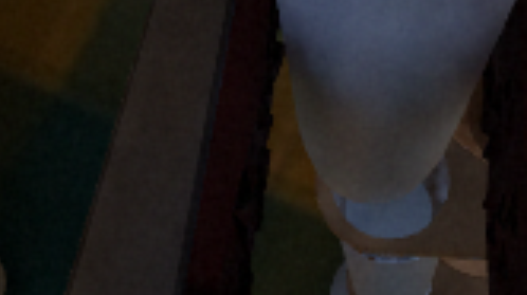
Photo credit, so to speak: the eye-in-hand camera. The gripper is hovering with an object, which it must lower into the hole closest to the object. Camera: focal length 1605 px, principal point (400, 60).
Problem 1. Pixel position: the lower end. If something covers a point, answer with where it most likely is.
(372, 141)
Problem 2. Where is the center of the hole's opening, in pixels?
(390, 179)
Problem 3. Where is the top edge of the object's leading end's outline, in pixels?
(372, 78)
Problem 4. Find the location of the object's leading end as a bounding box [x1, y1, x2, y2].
[308, 79, 436, 204]
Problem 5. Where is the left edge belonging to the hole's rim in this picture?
(330, 179)
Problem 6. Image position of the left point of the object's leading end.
(308, 141)
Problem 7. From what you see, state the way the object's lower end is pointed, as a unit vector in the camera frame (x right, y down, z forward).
[-0.04, 0.21, 0.98]
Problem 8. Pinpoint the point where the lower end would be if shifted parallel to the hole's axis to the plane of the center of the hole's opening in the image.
(371, 183)
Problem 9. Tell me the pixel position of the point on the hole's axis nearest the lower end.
(394, 137)
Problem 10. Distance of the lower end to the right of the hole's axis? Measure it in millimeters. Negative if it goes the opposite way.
-3
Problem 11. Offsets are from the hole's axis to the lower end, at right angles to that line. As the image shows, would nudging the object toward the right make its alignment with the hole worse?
No
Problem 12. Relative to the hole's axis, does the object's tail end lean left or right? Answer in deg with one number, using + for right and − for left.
+1.0
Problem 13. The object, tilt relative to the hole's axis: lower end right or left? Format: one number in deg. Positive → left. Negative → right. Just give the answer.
+1.0
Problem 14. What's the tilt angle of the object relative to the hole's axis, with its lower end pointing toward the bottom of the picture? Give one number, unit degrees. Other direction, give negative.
-1.4
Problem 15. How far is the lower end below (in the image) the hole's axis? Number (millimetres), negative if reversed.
+1
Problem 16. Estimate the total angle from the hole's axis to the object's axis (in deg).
1.7 degrees
